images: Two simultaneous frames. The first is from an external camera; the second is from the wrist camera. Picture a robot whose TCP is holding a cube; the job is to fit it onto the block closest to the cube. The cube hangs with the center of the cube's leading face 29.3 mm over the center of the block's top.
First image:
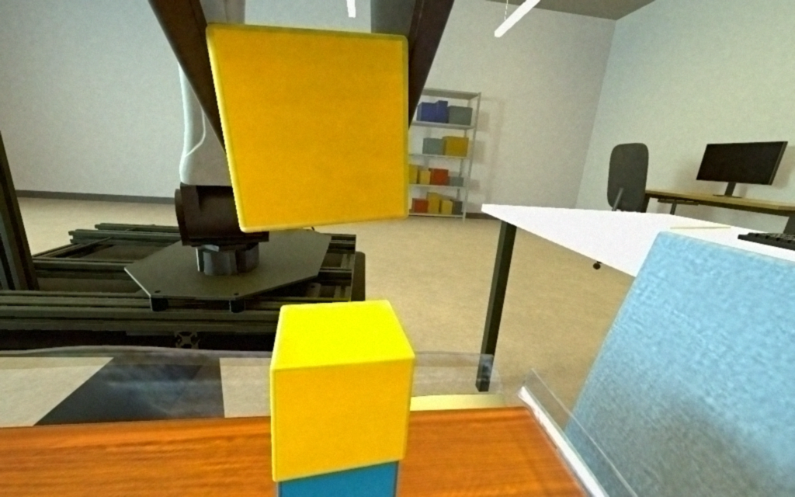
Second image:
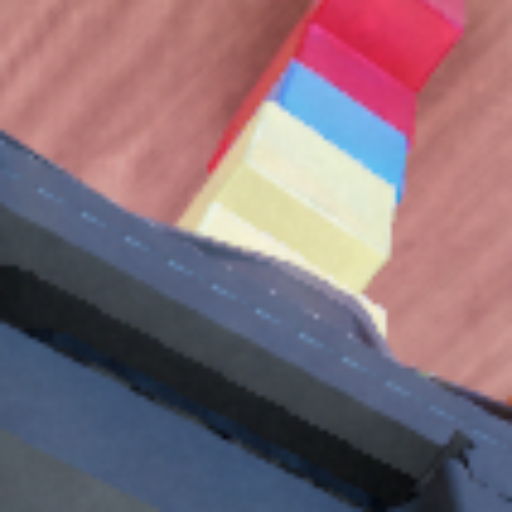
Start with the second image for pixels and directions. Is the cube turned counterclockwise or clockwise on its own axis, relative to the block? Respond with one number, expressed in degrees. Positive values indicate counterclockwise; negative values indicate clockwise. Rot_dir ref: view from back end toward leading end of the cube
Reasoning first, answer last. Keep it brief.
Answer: Across its leading end, its midline runs from (158, 279) to (333, 390)
Matched to the block, that would run from (160, 276) to (331, 393)
So it's rolled about 2° counterclockwise
Answer: 2
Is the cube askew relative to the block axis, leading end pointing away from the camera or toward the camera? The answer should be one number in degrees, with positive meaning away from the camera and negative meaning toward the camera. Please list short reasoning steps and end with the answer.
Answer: Leading end at (246, 335)
10 mm back along its center line: (238, 362)
If it were straight, that would be at (236, 369)
The difference has a component of 6.9 px toward the camera
At about 6.32 px/mm, that's 6.9 / 6.32 = 1.1 mm
Its back end leans asin(1.1 / 10) = 6° that way, so its leading end points away from the camera
Answer: 6
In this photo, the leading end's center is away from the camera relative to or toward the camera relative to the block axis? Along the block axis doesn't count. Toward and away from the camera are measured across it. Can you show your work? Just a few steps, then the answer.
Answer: The second image: leading end at (246, 335), block at (265, 276)
The first image: leading end at (324, 209), block at (341, 326)
Let g be the gap along the axis, d the offset away from the second image's camera, and s the offset to the right in the second image
s ≈ -0.1 mm
In the second image it looks 8.9 mm out along the axis: 0.44 g + 0.9 d = 8.9
In the first image it looks 24.5 mm out along the axis: 0.87 g + 0.2 d + 0.45 s = 24.5
Solving: g = 29.2 mm, d = -4.4 mm
Answer: Toward
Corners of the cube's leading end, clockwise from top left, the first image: (259, 201), (375, 193), (411, 219), (239, 234)
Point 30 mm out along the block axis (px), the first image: (344, 205)
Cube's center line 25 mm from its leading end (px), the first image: (312, 78)
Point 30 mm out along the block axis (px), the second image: (238, 364)
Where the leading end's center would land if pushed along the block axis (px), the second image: (272, 251)
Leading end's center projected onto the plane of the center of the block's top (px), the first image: (323, 331)
